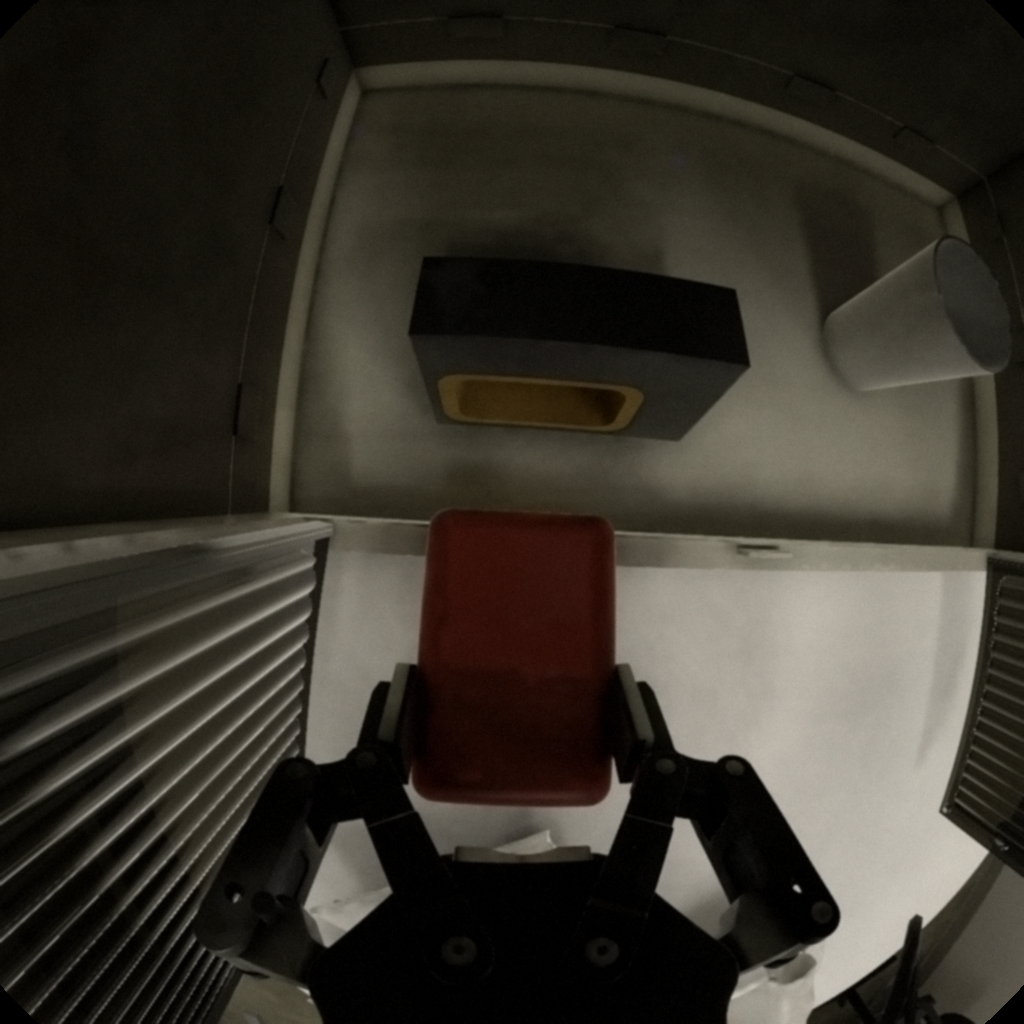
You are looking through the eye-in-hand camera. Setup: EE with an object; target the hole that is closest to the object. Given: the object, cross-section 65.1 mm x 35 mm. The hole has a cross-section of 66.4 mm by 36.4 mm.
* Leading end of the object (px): (521, 520)
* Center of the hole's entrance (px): (539, 404)
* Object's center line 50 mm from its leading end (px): (516, 658)
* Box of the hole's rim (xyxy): [453, 378, 630, 428]
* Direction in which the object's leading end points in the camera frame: [0.04, -0.94, 0.33]
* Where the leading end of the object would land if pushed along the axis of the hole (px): (527, 401)

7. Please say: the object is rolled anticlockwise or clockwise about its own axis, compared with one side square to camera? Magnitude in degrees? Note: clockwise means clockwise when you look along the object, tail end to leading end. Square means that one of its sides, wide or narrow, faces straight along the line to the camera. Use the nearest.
Clockwise, 2.0°

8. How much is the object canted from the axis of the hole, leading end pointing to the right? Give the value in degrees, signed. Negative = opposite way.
-1.0

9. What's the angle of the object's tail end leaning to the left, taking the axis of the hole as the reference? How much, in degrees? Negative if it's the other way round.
-1.0

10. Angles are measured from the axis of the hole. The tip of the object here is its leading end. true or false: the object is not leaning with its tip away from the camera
false

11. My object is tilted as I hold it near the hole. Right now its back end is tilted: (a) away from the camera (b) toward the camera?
b

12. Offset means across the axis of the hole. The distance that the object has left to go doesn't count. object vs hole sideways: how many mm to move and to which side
5 mm, right

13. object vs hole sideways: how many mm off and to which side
5 mm, left

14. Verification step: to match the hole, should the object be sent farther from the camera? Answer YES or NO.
YES

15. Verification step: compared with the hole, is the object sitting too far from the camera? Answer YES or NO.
NO
